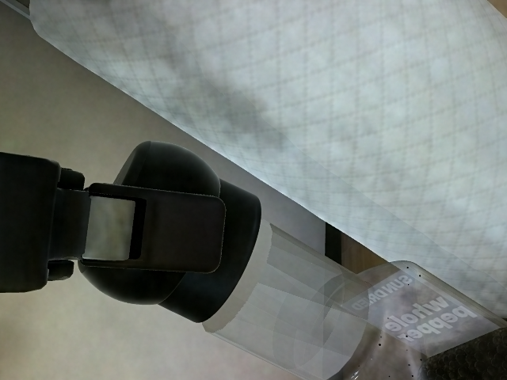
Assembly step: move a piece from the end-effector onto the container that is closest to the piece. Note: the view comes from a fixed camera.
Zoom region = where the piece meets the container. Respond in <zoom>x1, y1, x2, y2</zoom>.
<zoom>100, 130, 350, 380</zoom>
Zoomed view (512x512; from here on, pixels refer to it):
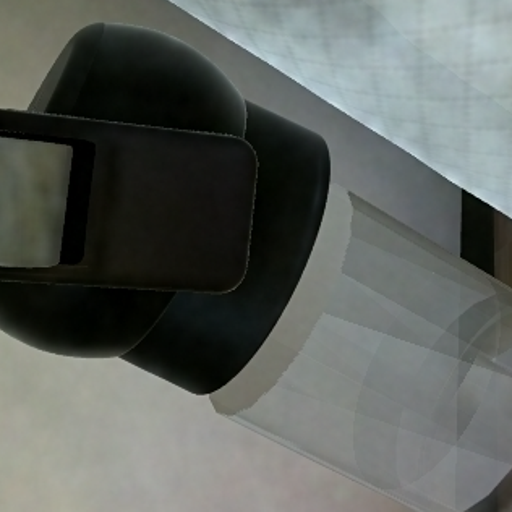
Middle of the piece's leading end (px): [253, 259]
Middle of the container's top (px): [276, 295]
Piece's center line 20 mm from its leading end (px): [148, 208]
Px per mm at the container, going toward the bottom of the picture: 6.2
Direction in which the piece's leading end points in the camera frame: [0.84, 0.45, 0.31]
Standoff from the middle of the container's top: 5 mm
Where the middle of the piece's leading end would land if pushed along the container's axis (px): [277, 272]
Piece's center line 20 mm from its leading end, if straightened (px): [151, 202]
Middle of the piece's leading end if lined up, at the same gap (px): [251, 281]
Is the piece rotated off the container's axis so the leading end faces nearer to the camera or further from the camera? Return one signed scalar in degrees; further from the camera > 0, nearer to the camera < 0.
1
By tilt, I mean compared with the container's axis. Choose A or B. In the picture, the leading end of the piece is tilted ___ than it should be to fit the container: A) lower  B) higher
B
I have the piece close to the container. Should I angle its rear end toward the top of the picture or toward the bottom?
Top
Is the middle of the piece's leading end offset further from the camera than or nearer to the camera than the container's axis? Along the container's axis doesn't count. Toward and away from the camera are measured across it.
Further
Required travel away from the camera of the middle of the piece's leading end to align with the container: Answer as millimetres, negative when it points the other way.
-5
